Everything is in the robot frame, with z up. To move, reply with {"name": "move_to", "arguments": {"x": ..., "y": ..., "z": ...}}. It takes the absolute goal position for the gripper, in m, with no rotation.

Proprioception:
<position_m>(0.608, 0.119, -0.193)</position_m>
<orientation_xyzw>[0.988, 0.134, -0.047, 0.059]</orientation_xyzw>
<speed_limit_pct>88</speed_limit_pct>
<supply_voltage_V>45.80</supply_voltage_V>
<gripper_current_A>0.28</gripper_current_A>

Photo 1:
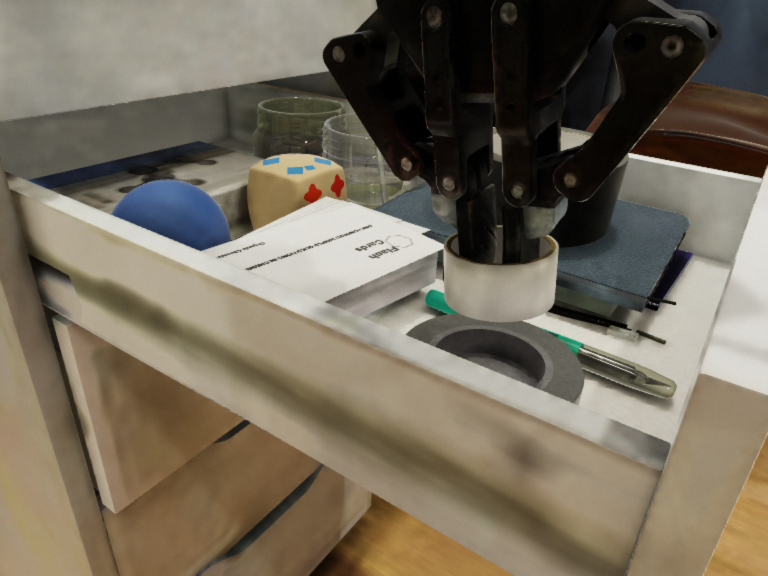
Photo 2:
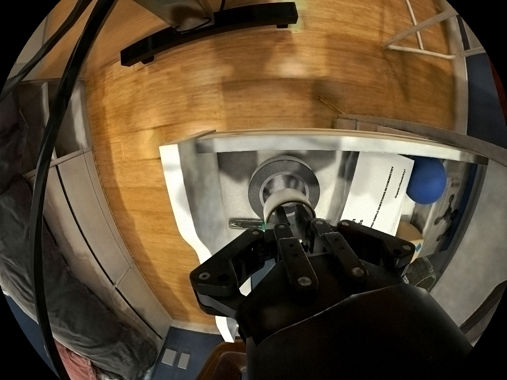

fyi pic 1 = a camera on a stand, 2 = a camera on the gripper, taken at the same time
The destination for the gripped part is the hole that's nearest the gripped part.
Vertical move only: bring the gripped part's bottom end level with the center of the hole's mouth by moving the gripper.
{"name": "move_to", "arguments": {"x": 0.608, "y": 0.119, "z": -0.224}}
